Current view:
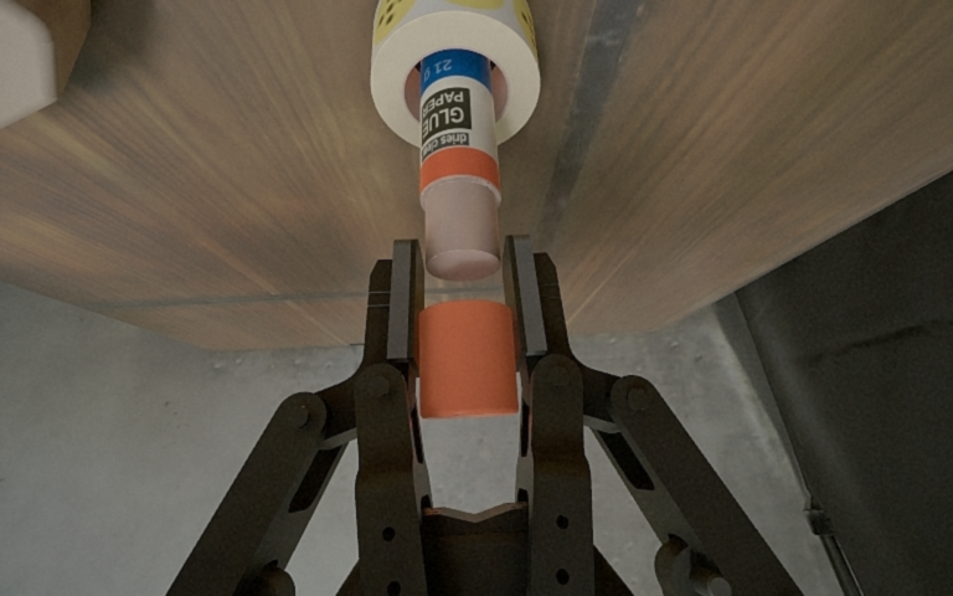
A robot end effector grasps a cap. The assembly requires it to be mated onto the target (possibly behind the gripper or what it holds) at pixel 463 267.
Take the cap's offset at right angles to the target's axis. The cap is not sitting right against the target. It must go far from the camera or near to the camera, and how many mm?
Far from the camera, by 3.1 mm.
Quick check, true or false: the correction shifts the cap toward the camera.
False
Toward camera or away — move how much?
3.1 mm away from the camera.
